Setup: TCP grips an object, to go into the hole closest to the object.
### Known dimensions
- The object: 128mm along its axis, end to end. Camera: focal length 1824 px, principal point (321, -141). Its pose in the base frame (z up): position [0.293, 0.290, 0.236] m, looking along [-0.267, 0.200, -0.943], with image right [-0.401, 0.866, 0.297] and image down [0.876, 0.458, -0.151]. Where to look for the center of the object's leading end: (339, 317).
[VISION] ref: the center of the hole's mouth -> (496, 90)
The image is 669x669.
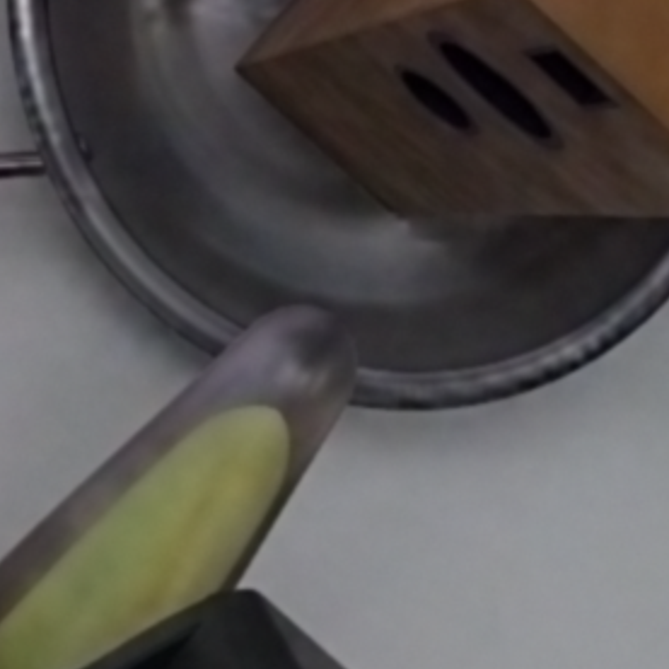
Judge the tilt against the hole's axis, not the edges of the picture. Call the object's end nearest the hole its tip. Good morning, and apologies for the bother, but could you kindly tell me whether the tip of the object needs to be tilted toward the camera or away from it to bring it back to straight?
Away
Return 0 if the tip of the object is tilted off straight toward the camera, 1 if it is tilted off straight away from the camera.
0
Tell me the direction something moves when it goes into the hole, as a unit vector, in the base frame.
[-0.96, 0.28, 0.00]
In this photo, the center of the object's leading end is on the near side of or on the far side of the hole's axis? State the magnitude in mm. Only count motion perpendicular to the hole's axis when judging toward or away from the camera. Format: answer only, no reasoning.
near side, 3 mm
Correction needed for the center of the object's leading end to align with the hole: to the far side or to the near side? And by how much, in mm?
far side, 3 mm
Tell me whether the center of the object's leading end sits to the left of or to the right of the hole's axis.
right
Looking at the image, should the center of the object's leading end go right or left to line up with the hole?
left
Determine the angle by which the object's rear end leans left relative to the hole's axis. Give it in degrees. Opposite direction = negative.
3
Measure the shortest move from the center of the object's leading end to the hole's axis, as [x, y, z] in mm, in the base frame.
[-0.2, -0.7, -3.4]
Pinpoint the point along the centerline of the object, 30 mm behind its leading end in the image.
(100, 593)
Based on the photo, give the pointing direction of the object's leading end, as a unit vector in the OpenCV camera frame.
[0.67, -0.70, 0.24]
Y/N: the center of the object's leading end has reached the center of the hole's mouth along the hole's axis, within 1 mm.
no
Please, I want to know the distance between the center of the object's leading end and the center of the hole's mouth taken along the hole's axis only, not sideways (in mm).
26 mm
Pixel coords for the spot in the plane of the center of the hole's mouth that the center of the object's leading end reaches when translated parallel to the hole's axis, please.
(516, 94)
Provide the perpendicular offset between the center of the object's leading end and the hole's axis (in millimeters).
3 mm
